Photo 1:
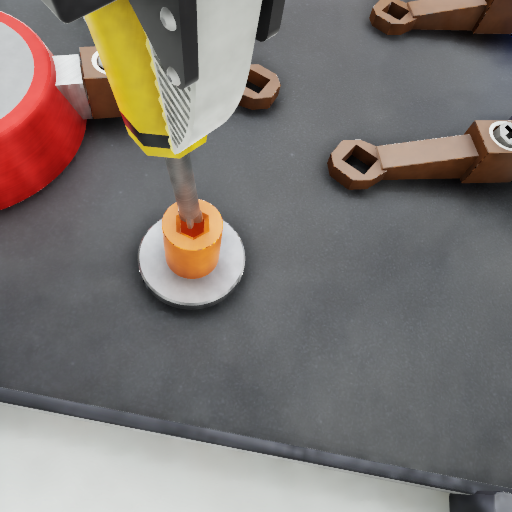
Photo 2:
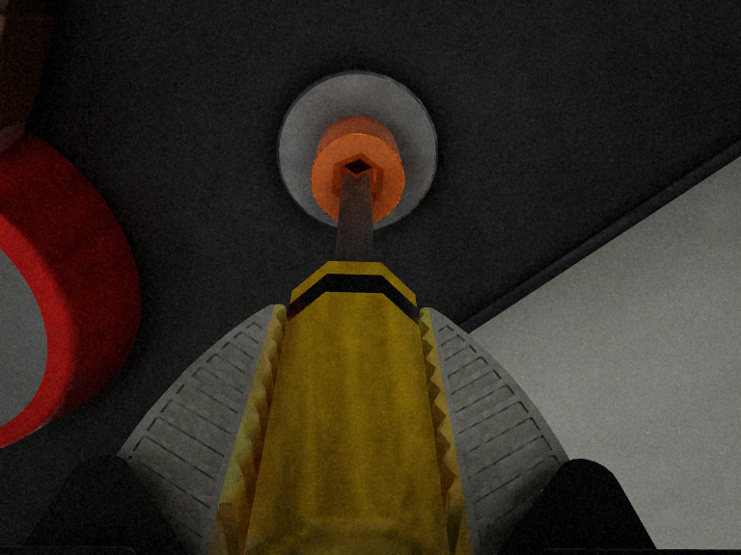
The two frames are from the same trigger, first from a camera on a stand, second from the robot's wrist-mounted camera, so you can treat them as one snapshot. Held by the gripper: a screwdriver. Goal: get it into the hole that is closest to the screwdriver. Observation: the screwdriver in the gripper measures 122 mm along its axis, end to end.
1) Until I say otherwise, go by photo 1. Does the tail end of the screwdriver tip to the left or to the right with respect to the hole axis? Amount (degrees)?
Left, 6°
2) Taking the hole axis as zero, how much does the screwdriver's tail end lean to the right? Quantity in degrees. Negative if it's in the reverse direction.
-6
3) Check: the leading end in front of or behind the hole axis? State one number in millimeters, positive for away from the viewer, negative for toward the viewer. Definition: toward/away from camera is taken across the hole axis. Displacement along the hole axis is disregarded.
0.2
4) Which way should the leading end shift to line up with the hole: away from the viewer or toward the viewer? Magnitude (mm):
Toward, 0.2 mm
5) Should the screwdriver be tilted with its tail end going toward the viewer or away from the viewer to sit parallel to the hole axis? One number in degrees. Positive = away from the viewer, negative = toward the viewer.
4
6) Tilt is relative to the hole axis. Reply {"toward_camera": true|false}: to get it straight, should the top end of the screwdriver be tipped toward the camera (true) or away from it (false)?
{"toward_camera": false}
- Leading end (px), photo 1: (192, 220)
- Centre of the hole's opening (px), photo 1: (192, 223)
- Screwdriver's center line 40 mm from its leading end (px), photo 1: (180, 171)
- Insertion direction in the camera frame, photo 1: [-0.14, 0.45, 0.88]
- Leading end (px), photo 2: (356, 183)
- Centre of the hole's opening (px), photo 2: (357, 181)
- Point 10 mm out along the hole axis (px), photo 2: (357, 190)
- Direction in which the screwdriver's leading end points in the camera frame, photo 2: [-0.01, -0.53, 0.85]
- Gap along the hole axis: 1.9 mm
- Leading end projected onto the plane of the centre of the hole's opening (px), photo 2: (356, 181)
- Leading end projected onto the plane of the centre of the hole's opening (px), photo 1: (192, 223)
